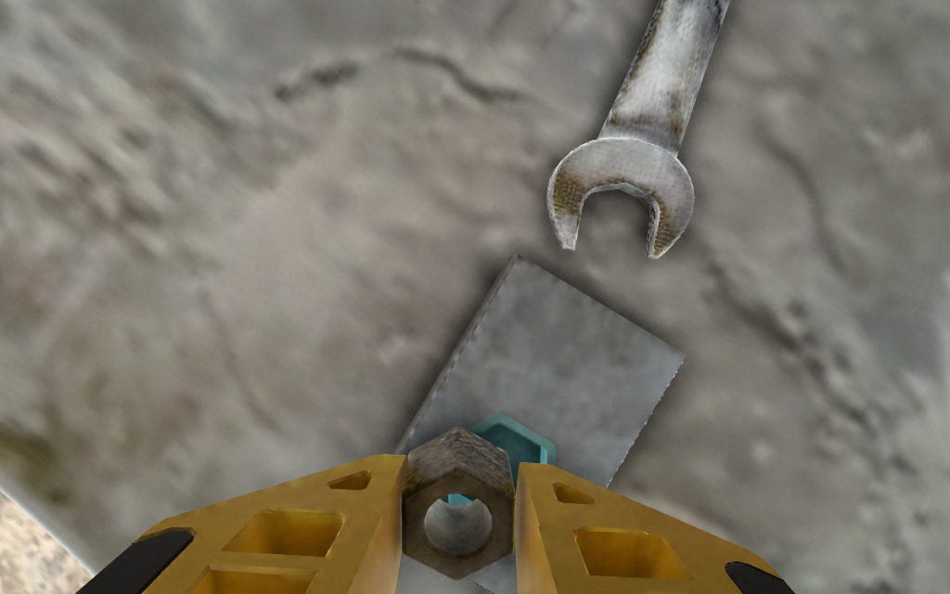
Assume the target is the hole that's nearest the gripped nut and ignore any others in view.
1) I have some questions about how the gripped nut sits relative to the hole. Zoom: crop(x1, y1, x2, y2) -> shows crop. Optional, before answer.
crop(330, 264, 660, 594)
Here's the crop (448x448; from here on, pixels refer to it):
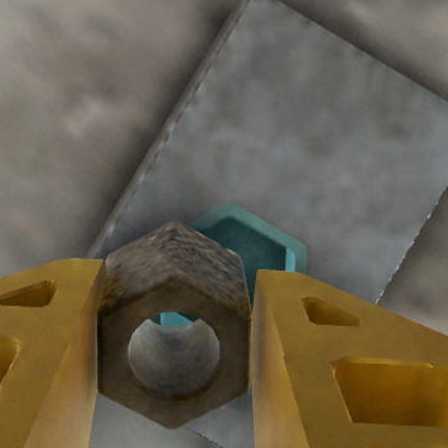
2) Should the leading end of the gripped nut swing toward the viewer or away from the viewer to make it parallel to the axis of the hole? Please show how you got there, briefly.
If it were straight, the gripped nut would be seen about 20° from end-on
It's seen about 29° from end-on
Its tail end leans 29 - 20 = 9° away from the viewer, so its leading end points toward the viewer
Final answer: away
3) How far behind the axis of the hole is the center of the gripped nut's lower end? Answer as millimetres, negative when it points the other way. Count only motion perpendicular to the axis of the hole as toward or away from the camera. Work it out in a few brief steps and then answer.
Leading end at [173, 292], hole at [227, 289]
Gap along the axis ≈ 7.0 mm
Pushed straight in, it lands at [173, 273]
Its miss has a component of 21.5 px toward the viewer
Scale that way ≈ 7.14 px/mm
Offset = 21.5 / 7.14 = 3.0 mm
Final answer: -3.0
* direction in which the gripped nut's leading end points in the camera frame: [-0.03, -0.20, 0.98]
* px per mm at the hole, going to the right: 7.3
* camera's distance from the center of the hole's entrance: 11.5 cm
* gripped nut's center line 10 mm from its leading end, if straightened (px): [173, 323]
